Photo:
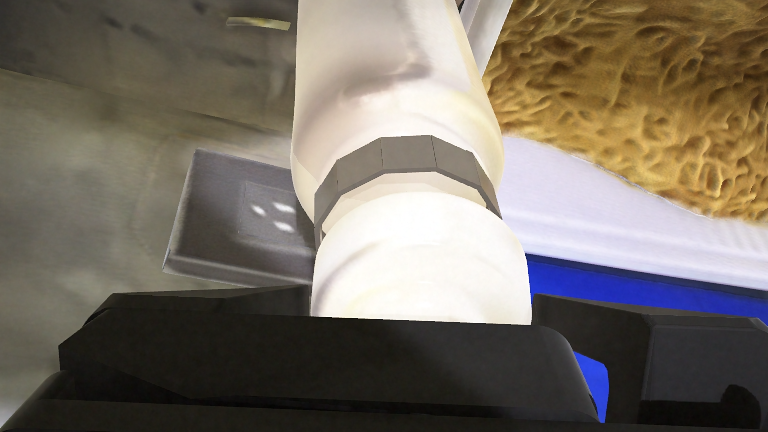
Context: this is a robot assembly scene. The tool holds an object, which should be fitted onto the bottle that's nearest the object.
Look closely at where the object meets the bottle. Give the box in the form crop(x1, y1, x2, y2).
crop(240, 50, 590, 400)
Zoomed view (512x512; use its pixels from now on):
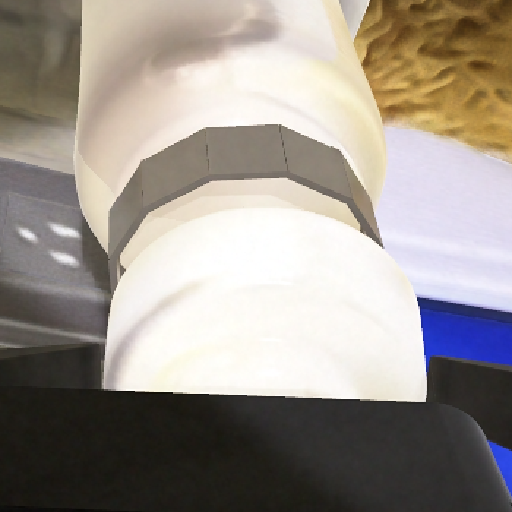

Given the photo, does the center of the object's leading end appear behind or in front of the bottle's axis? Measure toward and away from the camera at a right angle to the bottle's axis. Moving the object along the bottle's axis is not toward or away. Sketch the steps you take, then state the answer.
Leading end at (264, 329), bottle at (246, 281)
Gap along the axis ≈ 11.7 mm
Pushed straight on, it lands at (258, 283)
Its miss has a component of 3.5 px away from the viewer
Scale that way ≈ 4.0 px/mm
Offset = 3.5 / 4.0 = 0.9 mm
Final answer: Behind

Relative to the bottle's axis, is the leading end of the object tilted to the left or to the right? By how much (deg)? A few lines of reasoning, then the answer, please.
Leading end at (264, 329)
10 mm back along its center line: (264, 373)
If it were straight, that would be at (270, 372)
The difference has a component of 6.2 px to the left
At about 6.03 px/mm, that's 6.2 / 6.03 = 1.0 mm
Its back end leans asin(1.0 / 10) = 6° that way, so its leading end points to the right
Final answer: Right, 6 degrees

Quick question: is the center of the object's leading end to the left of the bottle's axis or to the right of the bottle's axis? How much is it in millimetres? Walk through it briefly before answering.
Leading end at (264, 329), bottle at (246, 281)
Gap along the axis ≈ 11.7 mm
Pushed straight on, it lands at (258, 283)
Its miss has a component of 11.6 px to the right
Scale that way ≈ 5.54 px/mm
Offset = 11.6 / 5.54 = 2.1 mm
Final answer: Right, 2.1 mm

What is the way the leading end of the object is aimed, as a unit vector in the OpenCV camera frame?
[0.04, -0.67, 0.75]

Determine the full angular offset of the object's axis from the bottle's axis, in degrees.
6 degrees
